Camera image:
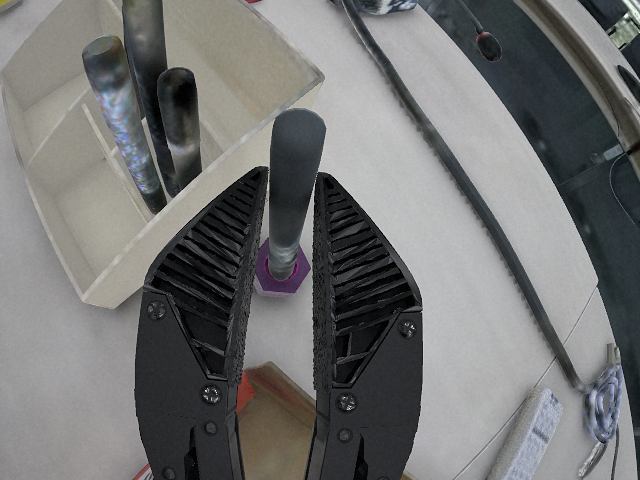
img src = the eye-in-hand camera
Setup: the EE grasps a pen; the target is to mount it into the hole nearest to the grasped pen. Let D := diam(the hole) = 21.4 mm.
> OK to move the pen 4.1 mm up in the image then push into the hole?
No. Tilt the pen's top 8° right and 3° down in the image, pivoting on its lower end. Then make that move, and slide it straight in.
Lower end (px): [280, 270]
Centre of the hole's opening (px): [281, 264]
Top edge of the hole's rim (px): [281, 249]
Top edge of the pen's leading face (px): [281, 259]
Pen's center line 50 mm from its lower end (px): [283, 245]
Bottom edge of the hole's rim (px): [280, 280]
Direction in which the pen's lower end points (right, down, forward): [-0.14, 0.34, 0.93]
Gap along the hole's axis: 1.2 mm
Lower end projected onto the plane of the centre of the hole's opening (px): [280, 270]
